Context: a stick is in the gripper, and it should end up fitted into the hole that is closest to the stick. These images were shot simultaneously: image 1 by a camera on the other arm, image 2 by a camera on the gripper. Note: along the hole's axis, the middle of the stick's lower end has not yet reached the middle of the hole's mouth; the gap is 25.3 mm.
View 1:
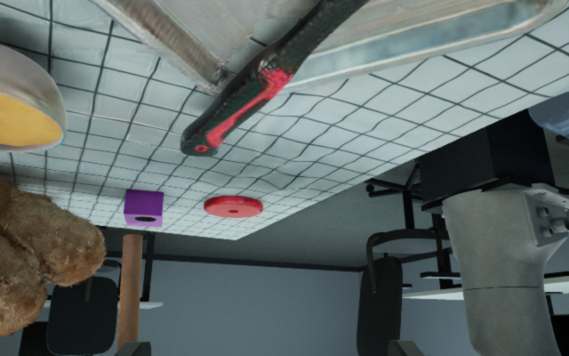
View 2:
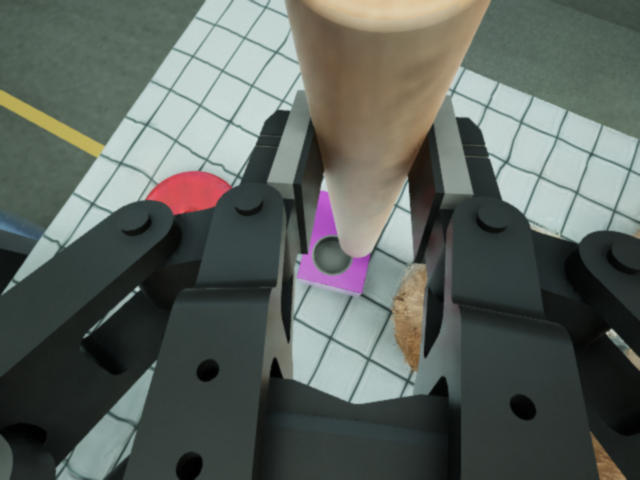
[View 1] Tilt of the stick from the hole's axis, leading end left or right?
left
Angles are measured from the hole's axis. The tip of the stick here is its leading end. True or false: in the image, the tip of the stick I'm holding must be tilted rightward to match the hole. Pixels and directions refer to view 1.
True
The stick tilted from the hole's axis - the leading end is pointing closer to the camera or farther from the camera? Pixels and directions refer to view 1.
farther
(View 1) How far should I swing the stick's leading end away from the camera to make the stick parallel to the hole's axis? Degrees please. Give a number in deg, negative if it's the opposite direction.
-6
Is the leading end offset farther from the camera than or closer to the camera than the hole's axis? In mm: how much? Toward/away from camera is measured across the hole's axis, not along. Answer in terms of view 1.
farther, 12.1 mm
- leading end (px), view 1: [133, 236]
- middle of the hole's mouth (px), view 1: [145, 219]
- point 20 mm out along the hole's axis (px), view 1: [144, 232]
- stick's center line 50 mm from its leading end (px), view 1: [131, 269]
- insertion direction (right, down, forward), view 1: [0.00, -0.94, 0.33]
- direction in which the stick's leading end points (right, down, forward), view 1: [-0.09, -0.91, 0.40]
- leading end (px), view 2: [357, 239]
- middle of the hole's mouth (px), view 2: [332, 254]
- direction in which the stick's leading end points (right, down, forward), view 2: [0.09, 0.15, 0.98]
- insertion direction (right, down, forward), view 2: [0.00, 0.23, 0.97]
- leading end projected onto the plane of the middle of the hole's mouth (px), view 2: [354, 246]
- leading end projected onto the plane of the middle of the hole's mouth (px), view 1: [134, 220]
